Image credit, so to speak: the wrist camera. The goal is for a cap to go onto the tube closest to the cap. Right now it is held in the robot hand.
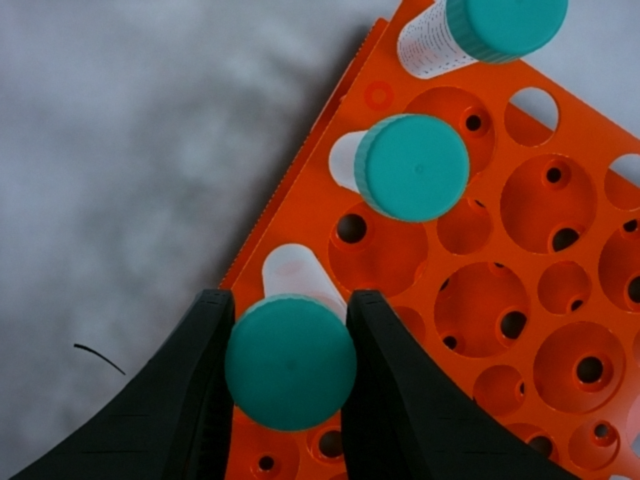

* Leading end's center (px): x=289, y=357
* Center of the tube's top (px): x=313, y=334
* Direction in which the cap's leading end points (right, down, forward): [-0.08, 0.05, 1.00]
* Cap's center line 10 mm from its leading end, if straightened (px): x=293, y=377
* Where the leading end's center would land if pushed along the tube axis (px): x=283, y=330
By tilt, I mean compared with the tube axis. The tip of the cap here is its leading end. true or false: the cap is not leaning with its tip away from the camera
false
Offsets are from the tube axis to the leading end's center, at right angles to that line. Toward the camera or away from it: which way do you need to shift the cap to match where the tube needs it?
Away
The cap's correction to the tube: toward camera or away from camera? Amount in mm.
Away from camera, 2.4 mm.
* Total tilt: 11°
